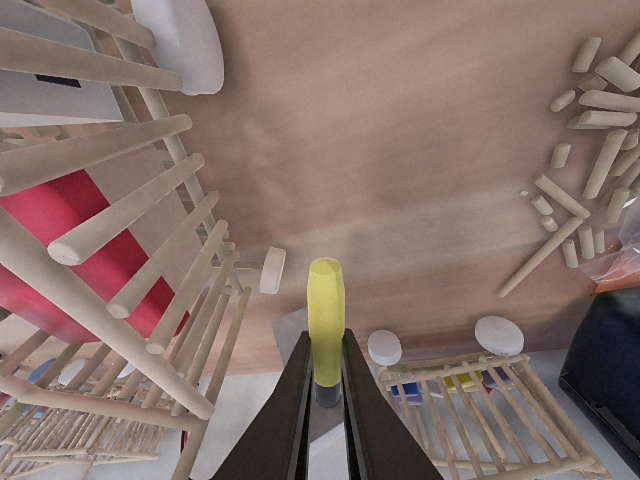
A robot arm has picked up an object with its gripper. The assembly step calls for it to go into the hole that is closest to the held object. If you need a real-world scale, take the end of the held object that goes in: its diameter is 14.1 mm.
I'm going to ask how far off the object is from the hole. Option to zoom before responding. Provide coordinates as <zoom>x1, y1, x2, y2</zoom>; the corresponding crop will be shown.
<zoom>270, 320, 410, 460</zoom>
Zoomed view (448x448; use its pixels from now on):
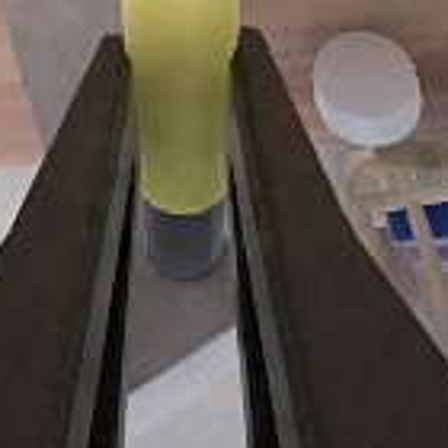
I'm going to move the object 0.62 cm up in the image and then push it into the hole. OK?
Not yet. Swing the object's tail end 10° down in the image, pivoting on its leading end. Then make that move, and slide it straight in.
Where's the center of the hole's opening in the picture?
[184, 224]
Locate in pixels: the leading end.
[184, 232]
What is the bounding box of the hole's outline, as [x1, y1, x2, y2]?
[139, 172, 230, 281]
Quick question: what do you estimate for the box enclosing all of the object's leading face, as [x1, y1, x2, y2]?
[144, 189, 224, 279]
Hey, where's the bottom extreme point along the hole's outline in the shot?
[186, 282]
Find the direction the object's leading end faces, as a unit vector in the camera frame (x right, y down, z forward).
[0.04, 0.88, 0.47]
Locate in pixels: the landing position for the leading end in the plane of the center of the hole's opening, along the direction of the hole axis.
[187, 263]
